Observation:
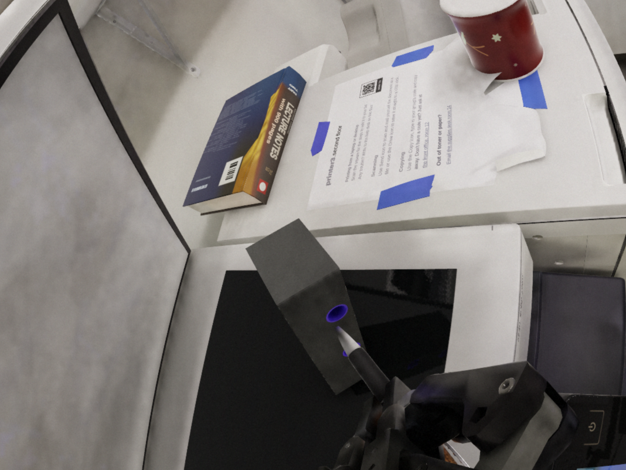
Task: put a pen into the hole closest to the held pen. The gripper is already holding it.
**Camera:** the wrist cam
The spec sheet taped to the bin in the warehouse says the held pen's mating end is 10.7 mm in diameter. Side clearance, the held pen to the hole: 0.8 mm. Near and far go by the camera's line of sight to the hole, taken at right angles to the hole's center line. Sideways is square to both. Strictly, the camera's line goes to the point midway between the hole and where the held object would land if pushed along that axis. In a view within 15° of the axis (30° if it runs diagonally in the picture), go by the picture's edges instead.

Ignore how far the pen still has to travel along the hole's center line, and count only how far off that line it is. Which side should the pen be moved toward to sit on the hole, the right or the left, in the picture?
right
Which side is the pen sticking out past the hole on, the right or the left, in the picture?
left
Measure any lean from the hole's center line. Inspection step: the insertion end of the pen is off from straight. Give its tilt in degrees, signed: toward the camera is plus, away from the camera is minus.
6°
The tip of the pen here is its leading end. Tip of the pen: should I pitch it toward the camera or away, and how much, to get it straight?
Away, 6°
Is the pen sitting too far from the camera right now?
Yes
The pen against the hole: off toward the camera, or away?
away
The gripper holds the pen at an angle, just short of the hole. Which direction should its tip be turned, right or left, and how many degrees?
Right, 2 degrees
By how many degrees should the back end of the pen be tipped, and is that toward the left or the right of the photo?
2°, toward the left.
